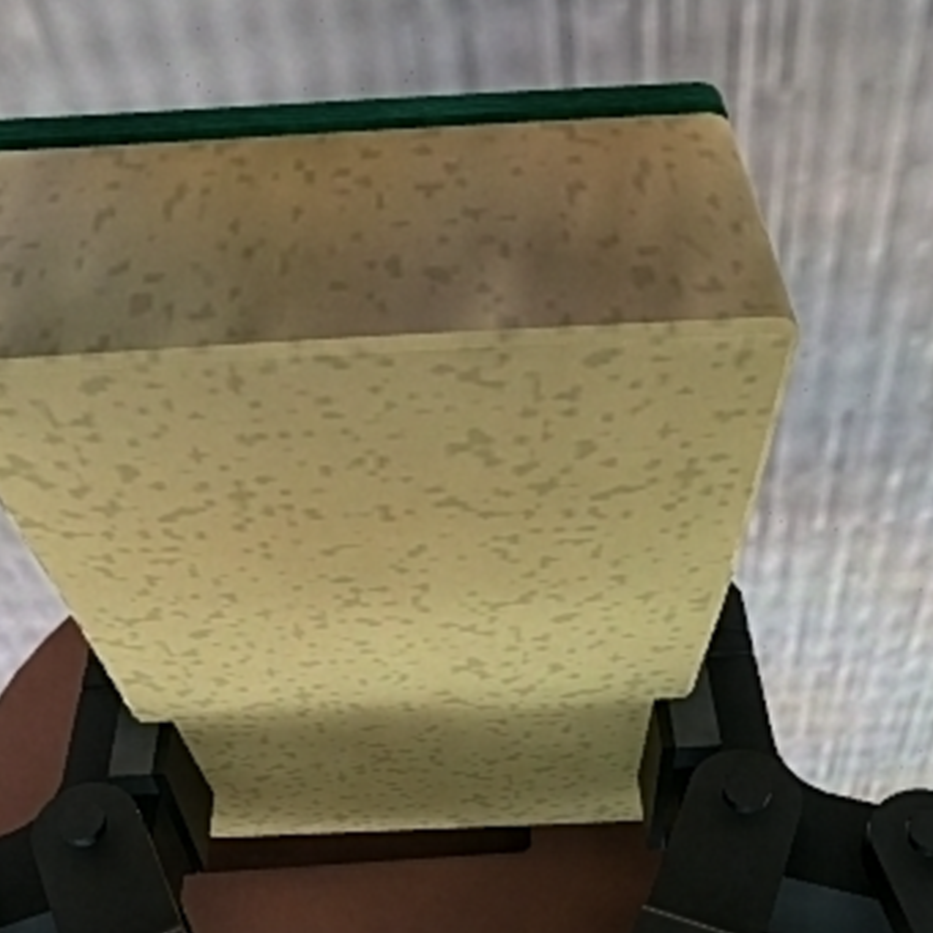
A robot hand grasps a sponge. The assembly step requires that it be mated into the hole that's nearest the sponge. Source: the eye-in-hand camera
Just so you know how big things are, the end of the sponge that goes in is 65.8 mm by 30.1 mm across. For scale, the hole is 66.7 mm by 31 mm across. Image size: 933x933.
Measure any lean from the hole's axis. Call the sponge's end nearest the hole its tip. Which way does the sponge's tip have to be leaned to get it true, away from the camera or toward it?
Toward
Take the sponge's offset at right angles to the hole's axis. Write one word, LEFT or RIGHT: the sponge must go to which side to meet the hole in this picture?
LEFT
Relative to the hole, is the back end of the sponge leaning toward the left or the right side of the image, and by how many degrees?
Toward the right side, 2.0 degrees
